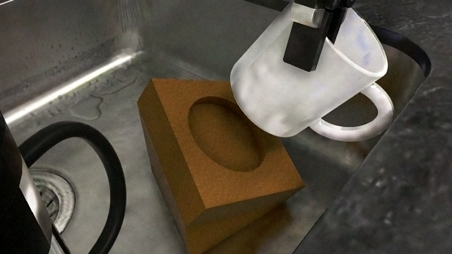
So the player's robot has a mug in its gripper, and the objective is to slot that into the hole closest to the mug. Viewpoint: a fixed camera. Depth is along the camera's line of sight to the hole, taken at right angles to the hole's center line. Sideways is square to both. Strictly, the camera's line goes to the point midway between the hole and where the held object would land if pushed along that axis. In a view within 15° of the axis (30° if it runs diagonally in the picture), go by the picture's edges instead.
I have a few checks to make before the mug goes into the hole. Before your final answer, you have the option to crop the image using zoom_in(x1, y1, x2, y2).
zoom_in(120, 0, 360, 240)
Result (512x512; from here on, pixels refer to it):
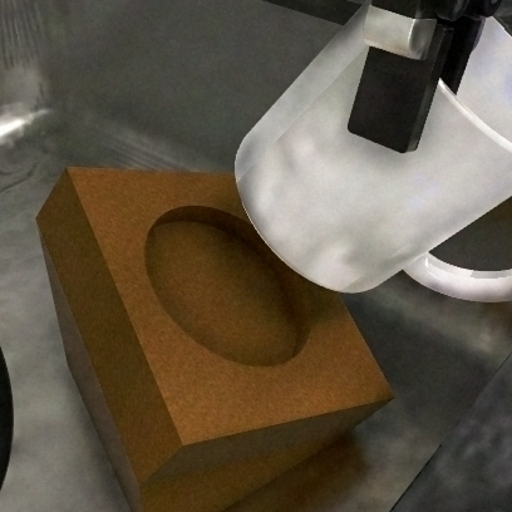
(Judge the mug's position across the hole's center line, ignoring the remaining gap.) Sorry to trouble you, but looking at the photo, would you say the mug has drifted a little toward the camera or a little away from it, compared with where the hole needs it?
away
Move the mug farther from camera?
No
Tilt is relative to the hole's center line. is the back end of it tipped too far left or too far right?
right
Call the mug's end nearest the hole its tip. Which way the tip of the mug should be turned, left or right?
It should be turned to the right.
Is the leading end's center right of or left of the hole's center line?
right
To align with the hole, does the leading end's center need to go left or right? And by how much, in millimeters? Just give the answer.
4.0 mm left
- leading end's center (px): [310, 211]
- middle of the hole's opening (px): [231, 281]
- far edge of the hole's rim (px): [271, 240]
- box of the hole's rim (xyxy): [144, 205, 311, 366]
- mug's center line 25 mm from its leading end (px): [353, 174]
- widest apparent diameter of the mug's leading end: 189 px
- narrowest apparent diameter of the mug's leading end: 106 px
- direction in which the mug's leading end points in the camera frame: [-0.57, 0.51, 0.65]
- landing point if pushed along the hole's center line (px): [258, 266]
